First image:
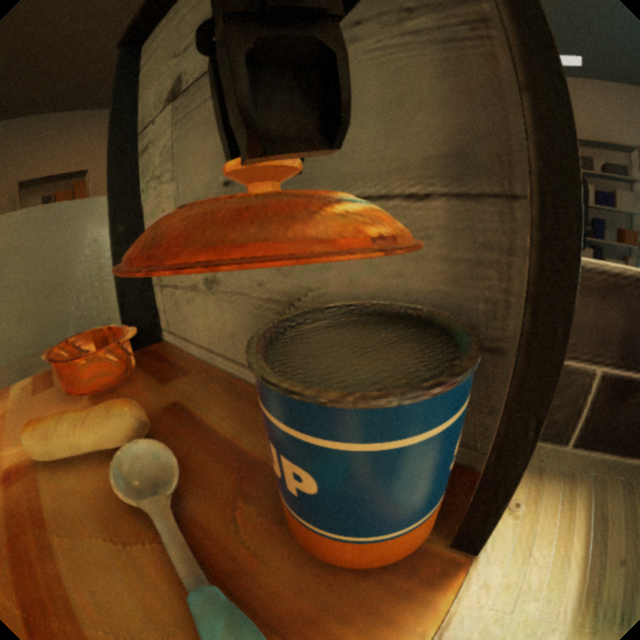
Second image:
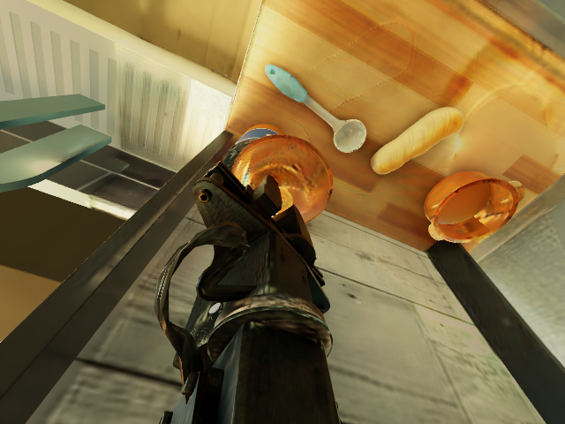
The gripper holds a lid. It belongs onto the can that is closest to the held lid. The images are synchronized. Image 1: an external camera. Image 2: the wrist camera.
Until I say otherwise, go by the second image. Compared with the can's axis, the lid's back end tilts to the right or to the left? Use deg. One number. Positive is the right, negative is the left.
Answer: -1
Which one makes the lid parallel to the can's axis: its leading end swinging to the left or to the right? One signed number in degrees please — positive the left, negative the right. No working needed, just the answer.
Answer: 1
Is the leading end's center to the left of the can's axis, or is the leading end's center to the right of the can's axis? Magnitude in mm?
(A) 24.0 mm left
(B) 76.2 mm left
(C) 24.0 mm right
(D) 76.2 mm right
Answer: C
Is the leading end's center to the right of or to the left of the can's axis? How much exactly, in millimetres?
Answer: 24.0 mm right
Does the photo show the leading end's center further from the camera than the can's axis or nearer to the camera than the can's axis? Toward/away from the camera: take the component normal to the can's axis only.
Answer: nearer
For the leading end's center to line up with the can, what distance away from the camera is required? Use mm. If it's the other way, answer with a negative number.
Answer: 9.3
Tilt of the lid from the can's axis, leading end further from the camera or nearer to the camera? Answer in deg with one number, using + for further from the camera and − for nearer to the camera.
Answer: -1
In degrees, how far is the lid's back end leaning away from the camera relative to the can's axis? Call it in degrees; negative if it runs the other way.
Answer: 1
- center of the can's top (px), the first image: (363, 332)
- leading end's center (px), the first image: (267, 247)
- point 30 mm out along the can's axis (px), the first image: (359, 225)
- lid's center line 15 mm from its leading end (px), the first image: (263, 194)
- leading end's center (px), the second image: (281, 186)
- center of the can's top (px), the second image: (255, 176)
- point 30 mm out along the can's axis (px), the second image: (249, 191)
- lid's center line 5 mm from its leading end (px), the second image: (280, 189)
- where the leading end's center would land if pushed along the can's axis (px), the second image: (282, 174)
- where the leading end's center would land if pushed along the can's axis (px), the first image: (276, 332)
